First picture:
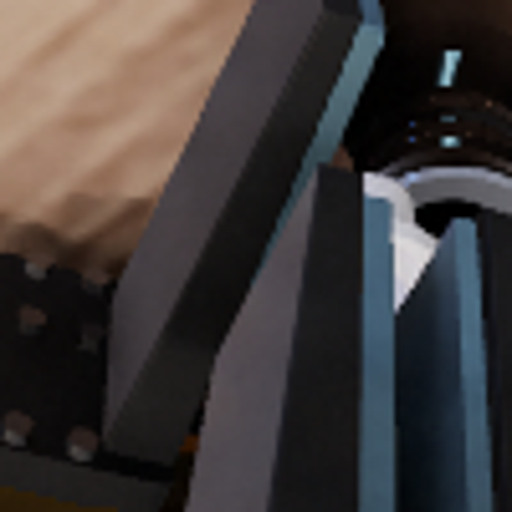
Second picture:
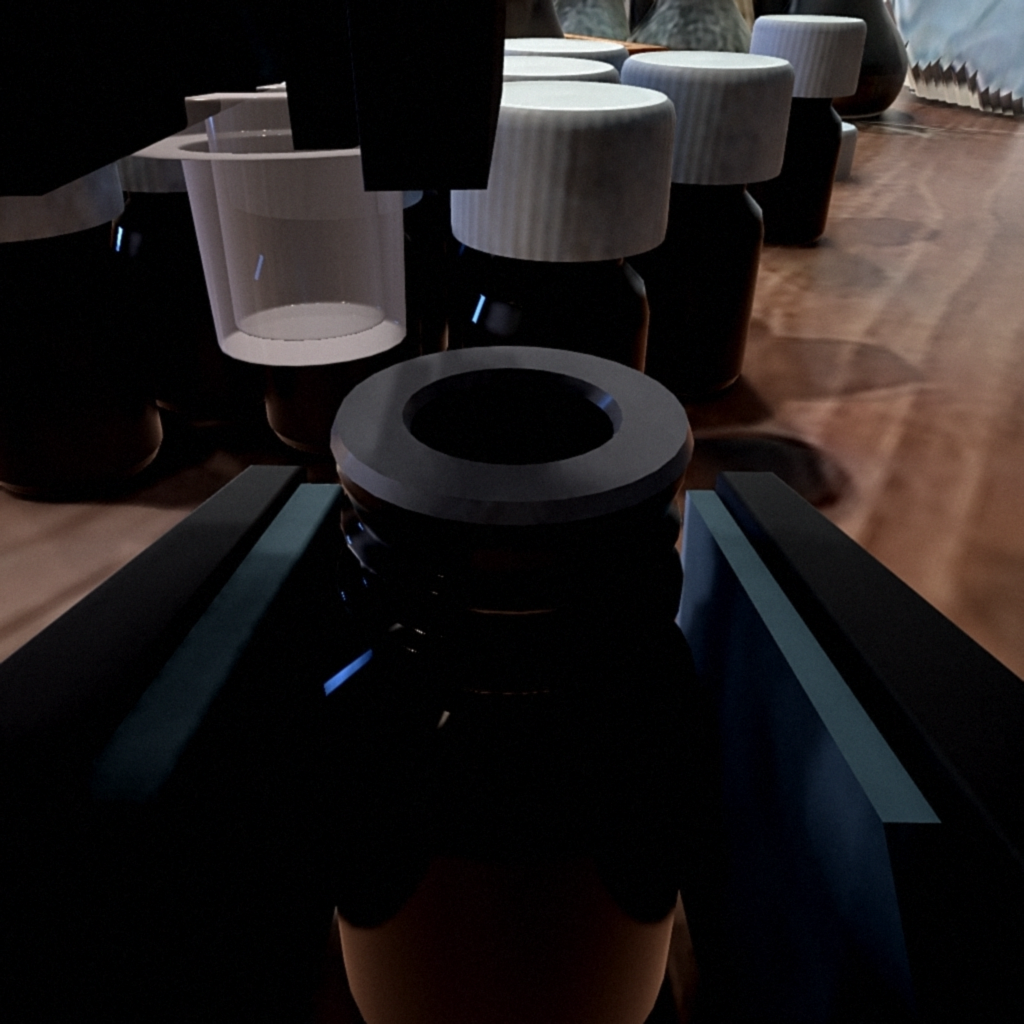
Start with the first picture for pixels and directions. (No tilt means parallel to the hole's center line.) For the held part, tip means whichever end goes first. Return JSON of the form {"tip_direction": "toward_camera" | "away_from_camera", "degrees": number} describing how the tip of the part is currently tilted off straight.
{"tip_direction": "away_from_camera", "degrees": 5}
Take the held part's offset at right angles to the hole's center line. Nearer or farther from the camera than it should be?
nearer
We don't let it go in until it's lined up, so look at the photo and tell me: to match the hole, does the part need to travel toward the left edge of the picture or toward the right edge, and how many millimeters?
Toward the right edge, 8.6 mm
